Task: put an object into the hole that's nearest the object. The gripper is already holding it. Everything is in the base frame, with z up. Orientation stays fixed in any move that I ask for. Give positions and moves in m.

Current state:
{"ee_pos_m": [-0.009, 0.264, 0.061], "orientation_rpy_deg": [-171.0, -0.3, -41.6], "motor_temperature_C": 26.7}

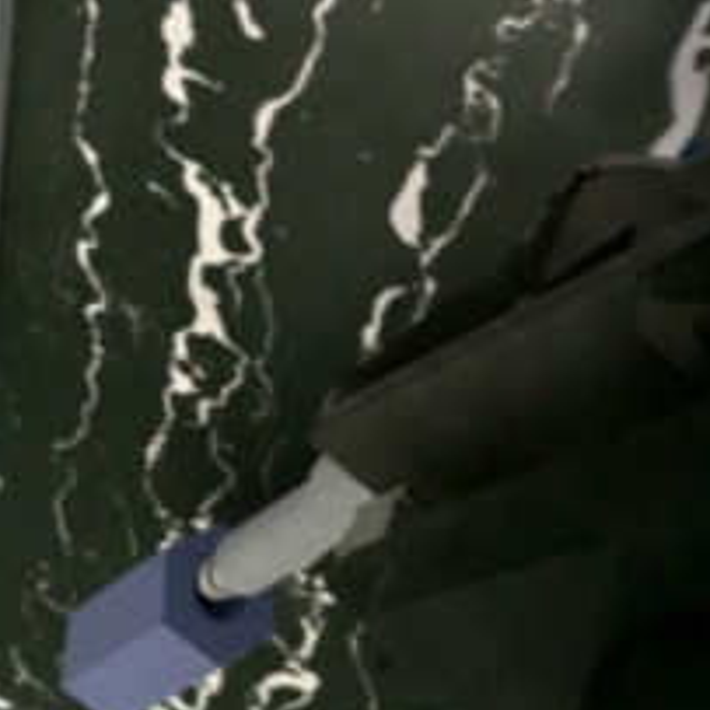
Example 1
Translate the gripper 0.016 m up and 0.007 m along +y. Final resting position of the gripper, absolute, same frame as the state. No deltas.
[-0.009, 0.271, 0.077]
